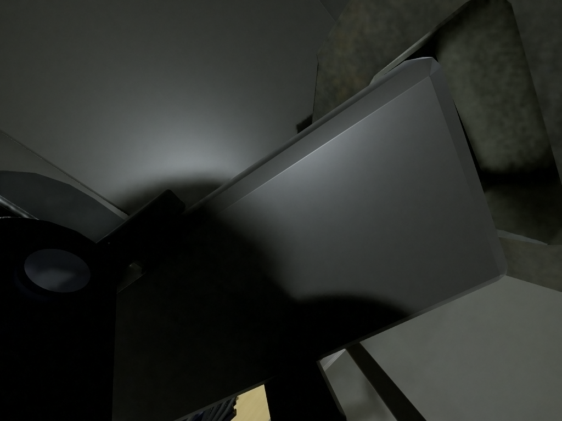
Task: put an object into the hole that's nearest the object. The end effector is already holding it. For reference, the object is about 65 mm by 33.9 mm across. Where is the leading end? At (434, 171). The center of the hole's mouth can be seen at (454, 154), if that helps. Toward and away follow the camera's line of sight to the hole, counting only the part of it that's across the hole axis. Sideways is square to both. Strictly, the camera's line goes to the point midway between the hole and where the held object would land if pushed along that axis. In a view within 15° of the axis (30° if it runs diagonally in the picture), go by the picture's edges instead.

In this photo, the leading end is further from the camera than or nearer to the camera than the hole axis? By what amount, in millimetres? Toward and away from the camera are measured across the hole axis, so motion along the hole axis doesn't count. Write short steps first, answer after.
Leading end at (434, 171), hole at (454, 154)
Gap along the axis ≈ 6.7 mm
Pushed straight in, it lands at (448, 159)
Its miss has a component of 7.5 px further from the camera
Scale that way ≈ 3.04 px/mm
Offset = 7.5 / 3.04 = 2.5 mm
So: 2.5 mm further

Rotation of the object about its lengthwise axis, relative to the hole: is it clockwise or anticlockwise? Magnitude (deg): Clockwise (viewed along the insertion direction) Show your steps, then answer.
Across its leading end, its midline runs from (396, 74) to (464, 246)
Matched to the hole, that would run from (395, 75) to (465, 246)
So it's rolled about 1° clockwise
So: 1° clockwise

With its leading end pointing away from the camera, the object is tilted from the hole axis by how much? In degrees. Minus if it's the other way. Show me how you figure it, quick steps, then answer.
If it were straight, the object would be seen about 46° from end-on
It's seen about 61° from end-on
Its tail end leans 61 - 46 = 15° further from the camera, so its leading end points nearer to the camera
So: -15

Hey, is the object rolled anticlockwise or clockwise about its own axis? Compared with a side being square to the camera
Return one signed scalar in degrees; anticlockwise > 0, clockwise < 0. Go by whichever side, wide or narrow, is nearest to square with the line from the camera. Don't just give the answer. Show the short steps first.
Across its leading end, its midline runs from (396, 74) to (464, 246)
Square to the camera, that would run from (376, 100) to (508, 261)
So it's rolled about 27° clockwise
So: -27

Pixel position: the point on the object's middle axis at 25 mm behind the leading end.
(362, 212)

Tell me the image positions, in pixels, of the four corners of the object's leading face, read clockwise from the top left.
(370, 92), (443, 43), (516, 272), (431, 229)

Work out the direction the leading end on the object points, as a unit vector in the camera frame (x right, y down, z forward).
[0.84, -0.52, -0.16]

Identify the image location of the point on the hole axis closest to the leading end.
(440, 167)
